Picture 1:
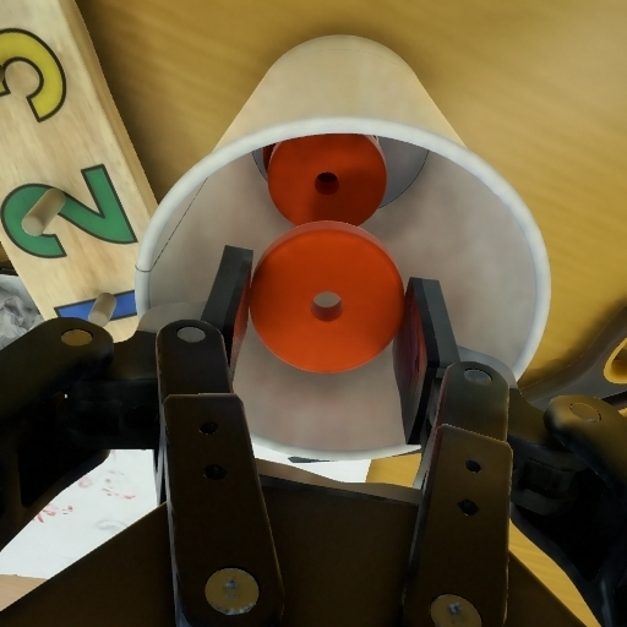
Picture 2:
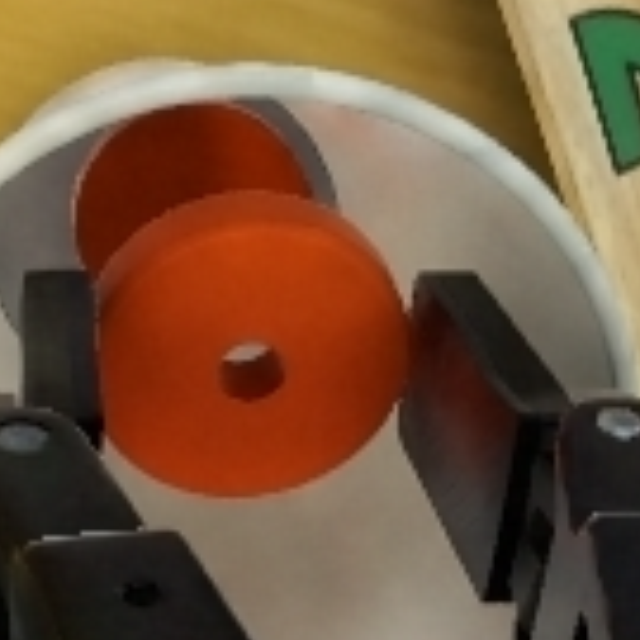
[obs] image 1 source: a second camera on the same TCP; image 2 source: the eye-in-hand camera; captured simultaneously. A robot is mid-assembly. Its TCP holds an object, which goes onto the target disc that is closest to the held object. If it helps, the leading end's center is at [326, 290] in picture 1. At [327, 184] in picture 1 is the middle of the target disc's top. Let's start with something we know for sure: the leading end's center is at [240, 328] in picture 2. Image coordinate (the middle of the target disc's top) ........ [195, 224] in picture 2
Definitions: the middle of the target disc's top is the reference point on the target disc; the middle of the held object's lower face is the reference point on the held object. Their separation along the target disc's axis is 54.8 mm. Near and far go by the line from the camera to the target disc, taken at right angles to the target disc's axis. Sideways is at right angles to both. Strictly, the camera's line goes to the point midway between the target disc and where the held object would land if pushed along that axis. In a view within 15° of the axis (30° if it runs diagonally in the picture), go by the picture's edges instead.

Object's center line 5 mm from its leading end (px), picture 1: [326, 298]
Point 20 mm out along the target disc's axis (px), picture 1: [326, 215]
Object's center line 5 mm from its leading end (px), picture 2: [246, 350]
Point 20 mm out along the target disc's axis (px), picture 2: [210, 261]
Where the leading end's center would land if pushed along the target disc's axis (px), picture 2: [191, 211]
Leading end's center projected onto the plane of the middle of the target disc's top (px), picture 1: [328, 190]

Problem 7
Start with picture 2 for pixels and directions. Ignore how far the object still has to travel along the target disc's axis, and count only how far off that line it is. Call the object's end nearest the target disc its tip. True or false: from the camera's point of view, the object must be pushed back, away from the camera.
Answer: True

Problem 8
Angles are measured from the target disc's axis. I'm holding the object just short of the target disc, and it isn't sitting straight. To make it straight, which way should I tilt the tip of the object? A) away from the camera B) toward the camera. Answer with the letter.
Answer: A

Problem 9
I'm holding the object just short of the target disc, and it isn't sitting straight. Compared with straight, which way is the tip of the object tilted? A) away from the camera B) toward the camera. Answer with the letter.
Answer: B
